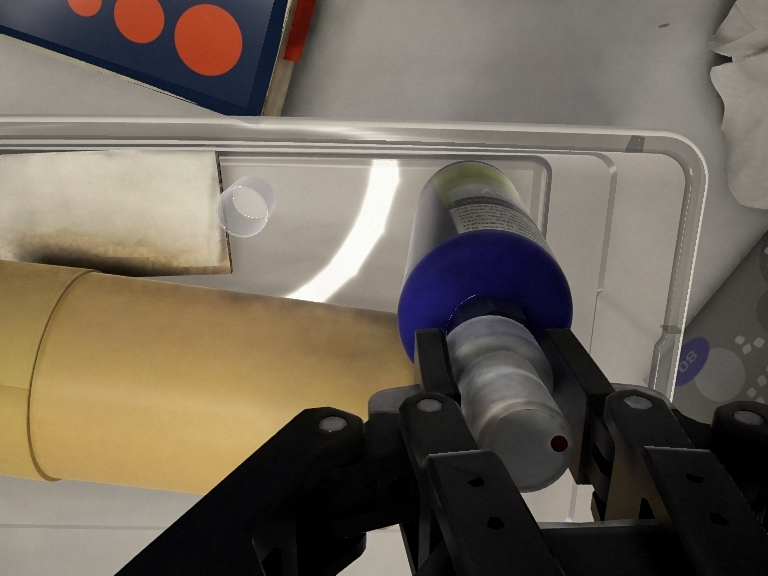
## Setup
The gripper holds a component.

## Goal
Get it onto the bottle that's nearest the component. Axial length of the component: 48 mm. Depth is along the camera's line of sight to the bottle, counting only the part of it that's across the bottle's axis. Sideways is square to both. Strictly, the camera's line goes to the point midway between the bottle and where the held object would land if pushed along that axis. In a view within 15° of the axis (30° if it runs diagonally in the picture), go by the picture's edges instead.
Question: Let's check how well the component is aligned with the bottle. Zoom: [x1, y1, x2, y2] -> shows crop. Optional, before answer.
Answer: [370, 276, 670, 576]
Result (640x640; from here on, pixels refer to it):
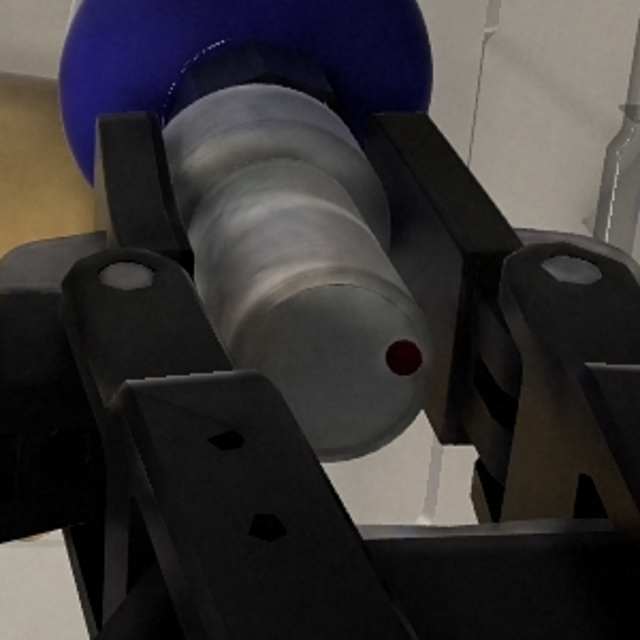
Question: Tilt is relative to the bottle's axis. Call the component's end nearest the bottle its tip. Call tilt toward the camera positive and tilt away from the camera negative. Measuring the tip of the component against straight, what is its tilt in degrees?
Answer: -6°
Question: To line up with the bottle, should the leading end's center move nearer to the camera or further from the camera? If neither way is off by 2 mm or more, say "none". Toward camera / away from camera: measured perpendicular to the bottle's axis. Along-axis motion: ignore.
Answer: Nearer
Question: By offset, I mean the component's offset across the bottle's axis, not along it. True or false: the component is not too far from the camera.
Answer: False
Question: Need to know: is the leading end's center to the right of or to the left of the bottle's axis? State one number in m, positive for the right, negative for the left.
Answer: -0.003
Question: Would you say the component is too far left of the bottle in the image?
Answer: Yes
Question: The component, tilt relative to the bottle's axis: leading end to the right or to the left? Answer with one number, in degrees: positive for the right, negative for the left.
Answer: -4
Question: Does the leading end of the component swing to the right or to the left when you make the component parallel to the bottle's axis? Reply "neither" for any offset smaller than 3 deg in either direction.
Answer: Right
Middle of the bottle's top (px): (268, 159)
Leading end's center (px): (252, 194)
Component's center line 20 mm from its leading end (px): (286, 254)
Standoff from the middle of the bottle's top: 0.002 m
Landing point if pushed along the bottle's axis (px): (249, 186)
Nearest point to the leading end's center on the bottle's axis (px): (271, 166)
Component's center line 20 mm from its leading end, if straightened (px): (280, 274)
